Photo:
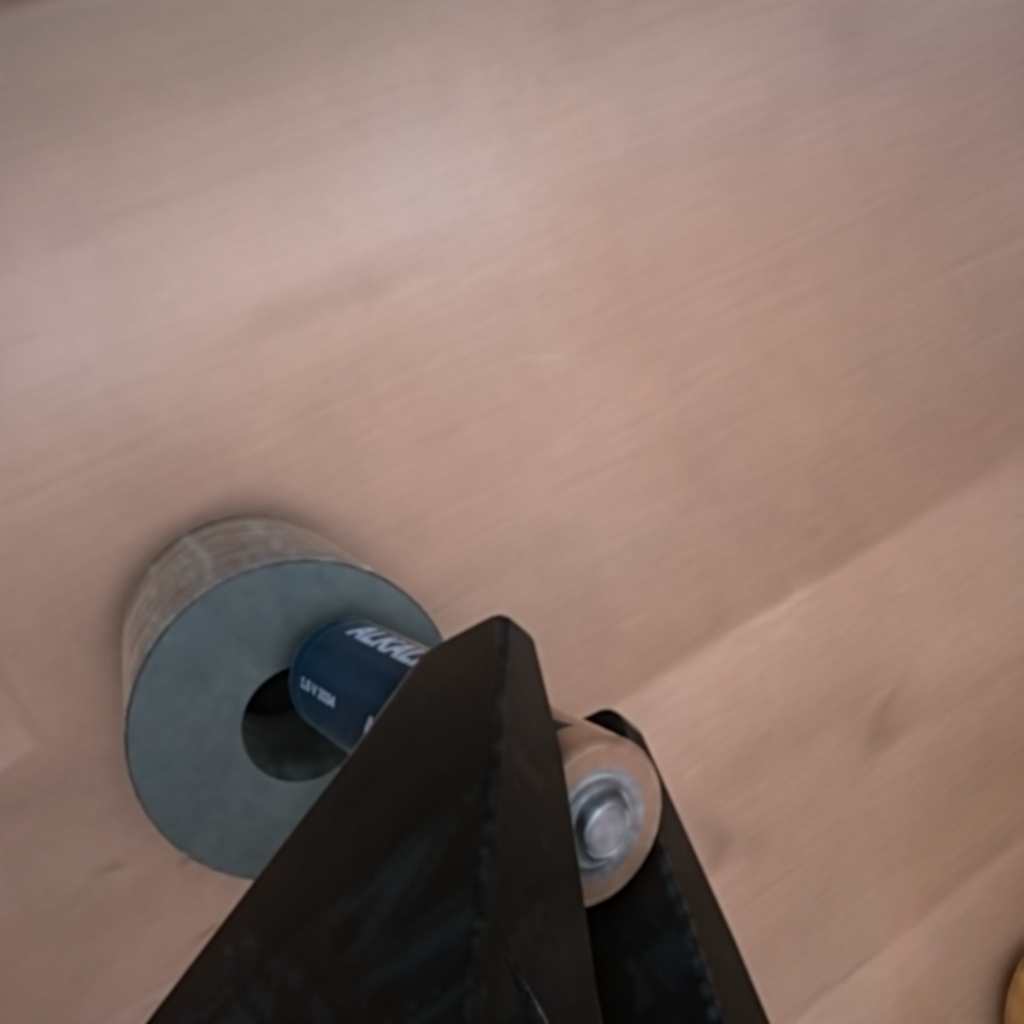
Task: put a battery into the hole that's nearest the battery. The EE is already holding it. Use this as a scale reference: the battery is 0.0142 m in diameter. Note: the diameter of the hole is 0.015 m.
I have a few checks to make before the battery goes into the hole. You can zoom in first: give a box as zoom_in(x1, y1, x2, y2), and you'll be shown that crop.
zoom_in(200, 510, 550, 860)
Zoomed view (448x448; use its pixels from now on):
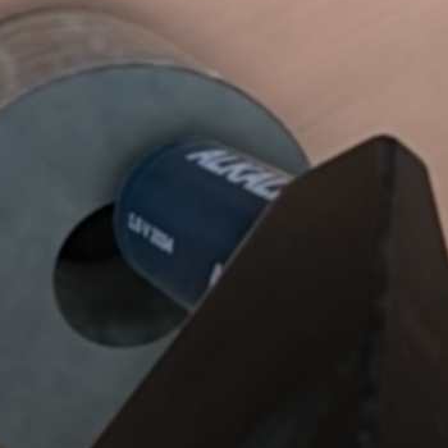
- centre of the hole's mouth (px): [131, 273]
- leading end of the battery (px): [182, 208]
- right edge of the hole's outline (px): [207, 264]
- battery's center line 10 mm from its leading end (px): [230, 236]
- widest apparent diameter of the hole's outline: 161 px
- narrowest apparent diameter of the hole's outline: 144 px
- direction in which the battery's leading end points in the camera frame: [-0.57, -0.11, 0.82]
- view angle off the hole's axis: 20.7 deg
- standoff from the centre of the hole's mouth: 3.5 mm
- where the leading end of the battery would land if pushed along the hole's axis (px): [174, 199]
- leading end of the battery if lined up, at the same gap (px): [138, 285]

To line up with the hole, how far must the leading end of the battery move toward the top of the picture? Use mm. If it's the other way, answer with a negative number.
-6.9

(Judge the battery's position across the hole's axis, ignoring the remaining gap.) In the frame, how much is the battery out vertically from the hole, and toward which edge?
6.9 mm, toward the top edge

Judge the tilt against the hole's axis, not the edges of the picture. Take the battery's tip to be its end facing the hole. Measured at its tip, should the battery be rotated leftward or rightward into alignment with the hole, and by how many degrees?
Rightward, 12.4°
